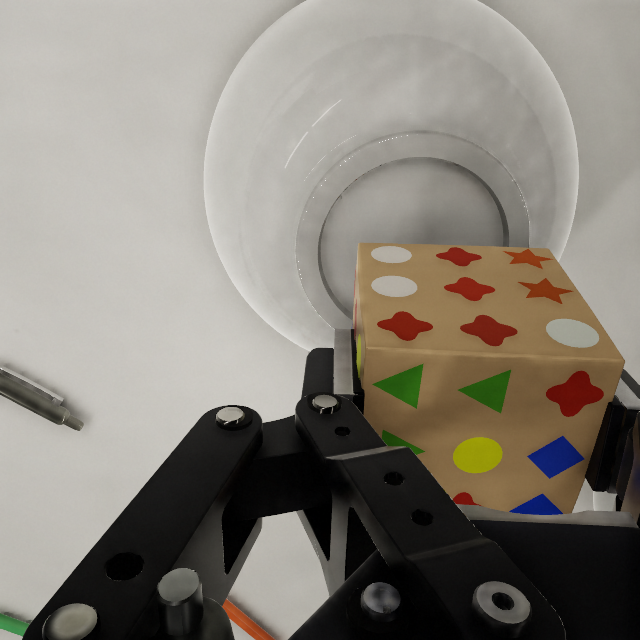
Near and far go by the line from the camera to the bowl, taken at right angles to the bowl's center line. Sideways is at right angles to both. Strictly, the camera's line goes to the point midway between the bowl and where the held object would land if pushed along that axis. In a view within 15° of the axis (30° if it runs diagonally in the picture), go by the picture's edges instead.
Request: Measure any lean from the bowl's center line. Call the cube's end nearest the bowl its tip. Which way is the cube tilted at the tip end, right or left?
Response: Right

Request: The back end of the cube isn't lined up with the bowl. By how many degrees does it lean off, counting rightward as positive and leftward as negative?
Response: -4°

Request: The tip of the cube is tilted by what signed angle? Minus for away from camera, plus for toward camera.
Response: +2°

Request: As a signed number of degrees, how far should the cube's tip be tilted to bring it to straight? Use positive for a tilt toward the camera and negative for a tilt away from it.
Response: -2°

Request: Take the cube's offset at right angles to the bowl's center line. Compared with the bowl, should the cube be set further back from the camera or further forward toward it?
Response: Further forward

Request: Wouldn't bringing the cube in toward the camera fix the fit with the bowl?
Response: Yes

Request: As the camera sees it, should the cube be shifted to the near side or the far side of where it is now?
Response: the near side
